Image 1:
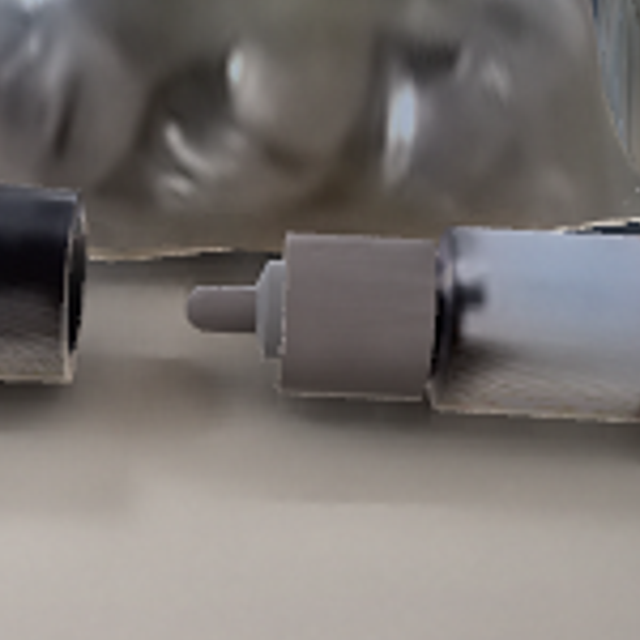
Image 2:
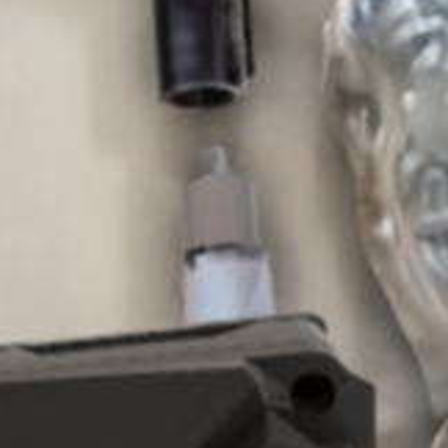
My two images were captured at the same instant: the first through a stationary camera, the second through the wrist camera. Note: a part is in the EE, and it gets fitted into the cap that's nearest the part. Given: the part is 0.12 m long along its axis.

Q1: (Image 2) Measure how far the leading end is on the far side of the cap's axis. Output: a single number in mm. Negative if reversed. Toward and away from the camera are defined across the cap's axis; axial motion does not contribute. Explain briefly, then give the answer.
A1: Image 2: leading end at (213, 145), cap at (202, 97)
Image 1: leading end at (184, 308), cap at (75, 289)
Let g be the gap along the axis, d the offset away from image 2's camera, and s the offset to the right in image 2
s ≈ 1.7 mm
In image 2 it looks 10.6 mm out along the axis: 0.94 g + 0.34 d = 10.6
In image 1 it looks 1.1 mm across the axis (down is positive): 0.91 d - 0.42 s = 1.1
Solving: g = 10.6 mm, d = 2.0 mm
Answer: 2.0
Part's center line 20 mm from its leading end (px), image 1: (387, 319)
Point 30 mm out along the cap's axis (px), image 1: (384, 312)
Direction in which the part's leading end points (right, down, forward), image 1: [-1.00, -0.06, 0.04]
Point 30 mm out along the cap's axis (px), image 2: (210, 231)
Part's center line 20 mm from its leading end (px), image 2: (220, 234)
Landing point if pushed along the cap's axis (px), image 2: (210, 99)
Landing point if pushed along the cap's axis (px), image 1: (77, 300)
